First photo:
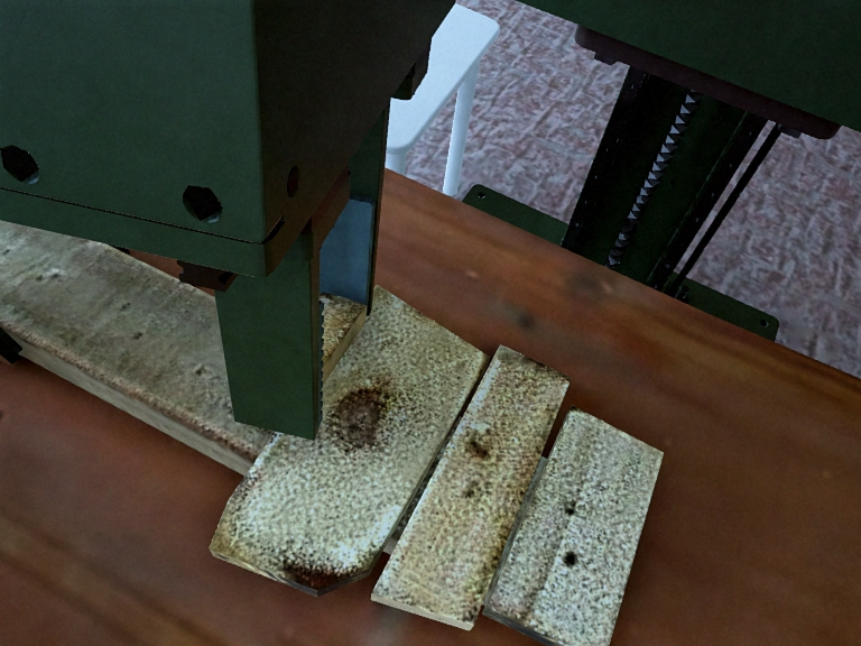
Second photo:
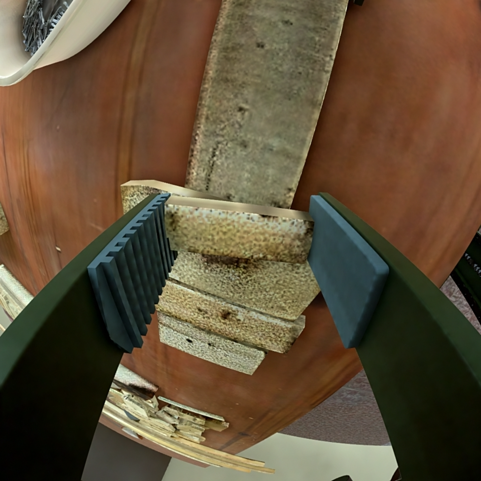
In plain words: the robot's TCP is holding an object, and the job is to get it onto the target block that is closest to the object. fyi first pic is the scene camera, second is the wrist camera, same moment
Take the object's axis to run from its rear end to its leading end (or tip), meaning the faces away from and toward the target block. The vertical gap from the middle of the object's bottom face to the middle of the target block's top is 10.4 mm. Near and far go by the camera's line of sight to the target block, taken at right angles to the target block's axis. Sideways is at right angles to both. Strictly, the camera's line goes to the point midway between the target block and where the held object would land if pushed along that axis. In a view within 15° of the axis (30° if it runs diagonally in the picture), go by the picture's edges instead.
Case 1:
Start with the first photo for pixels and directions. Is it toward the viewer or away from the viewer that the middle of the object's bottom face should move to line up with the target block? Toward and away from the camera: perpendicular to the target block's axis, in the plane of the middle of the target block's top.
toward

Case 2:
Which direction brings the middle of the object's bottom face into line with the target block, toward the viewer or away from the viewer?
toward

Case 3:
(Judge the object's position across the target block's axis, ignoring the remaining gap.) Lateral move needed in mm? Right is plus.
14.9 mm

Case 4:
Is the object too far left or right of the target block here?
left

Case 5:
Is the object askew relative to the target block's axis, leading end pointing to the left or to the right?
left

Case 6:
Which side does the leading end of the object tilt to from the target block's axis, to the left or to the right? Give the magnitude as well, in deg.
4° left

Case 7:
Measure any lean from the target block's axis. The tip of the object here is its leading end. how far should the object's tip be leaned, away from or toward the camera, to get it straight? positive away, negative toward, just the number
+14°
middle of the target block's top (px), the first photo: [361, 428]
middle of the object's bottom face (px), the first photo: [311, 360]
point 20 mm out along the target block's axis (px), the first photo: [361, 398]
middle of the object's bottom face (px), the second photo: [239, 224]
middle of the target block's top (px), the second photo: [215, 254]
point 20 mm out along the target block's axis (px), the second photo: [198, 281]
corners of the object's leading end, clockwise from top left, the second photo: [170, 195], [311, 212], [300, 251], [169, 237]
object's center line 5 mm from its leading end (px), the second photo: [239, 230]
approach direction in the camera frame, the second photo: [0.25, -0.47, 0.85]
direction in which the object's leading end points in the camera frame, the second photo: [-0.01, -0.47, 0.88]
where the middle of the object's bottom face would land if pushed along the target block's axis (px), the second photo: [245, 213]
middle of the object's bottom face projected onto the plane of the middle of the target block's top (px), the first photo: [312, 376]

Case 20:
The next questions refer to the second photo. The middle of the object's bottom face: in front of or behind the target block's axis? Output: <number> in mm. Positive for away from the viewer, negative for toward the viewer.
-24.8

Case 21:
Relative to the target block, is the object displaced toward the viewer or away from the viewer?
Toward the viewer
